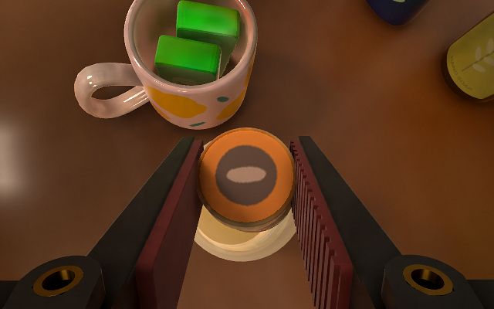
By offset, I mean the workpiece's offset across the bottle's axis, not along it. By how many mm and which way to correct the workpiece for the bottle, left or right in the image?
4.2 mm right
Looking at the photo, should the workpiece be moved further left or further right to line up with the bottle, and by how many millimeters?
Further right, 4.2 mm
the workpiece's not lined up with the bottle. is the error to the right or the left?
to the left
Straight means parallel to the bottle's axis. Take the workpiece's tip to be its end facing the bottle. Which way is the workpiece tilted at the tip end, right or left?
Right
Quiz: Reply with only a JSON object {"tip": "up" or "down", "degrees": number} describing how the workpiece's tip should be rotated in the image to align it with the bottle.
{"tip": "up", "degrees": 5}
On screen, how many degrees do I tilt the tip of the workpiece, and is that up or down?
5°, up
